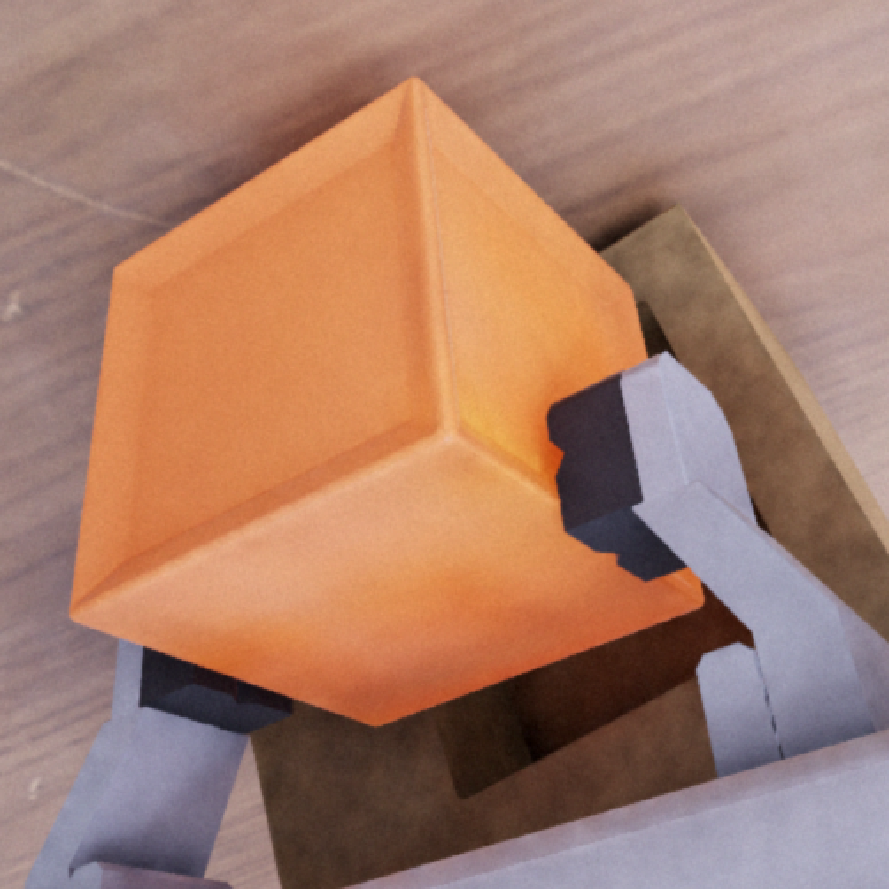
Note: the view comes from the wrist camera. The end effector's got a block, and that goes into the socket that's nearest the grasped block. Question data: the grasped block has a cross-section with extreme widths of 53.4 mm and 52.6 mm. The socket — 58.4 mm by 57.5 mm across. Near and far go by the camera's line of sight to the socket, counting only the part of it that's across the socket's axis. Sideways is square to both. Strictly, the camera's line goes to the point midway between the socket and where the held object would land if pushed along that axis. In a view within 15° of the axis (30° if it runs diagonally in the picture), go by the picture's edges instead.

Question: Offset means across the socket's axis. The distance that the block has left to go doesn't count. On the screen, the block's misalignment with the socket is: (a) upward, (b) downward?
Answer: (a) upward

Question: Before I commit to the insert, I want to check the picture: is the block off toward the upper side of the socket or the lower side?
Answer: It's off toward the upper side in the picture.

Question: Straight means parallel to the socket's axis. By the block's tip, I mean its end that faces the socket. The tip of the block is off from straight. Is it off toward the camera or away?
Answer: toward

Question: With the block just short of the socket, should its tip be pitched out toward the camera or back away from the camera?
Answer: Back away from the camera

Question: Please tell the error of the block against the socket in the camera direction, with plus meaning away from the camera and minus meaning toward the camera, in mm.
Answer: +3 mm

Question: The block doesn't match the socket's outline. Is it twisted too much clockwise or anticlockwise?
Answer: clockwise

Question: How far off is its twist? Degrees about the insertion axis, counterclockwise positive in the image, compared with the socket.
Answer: -10
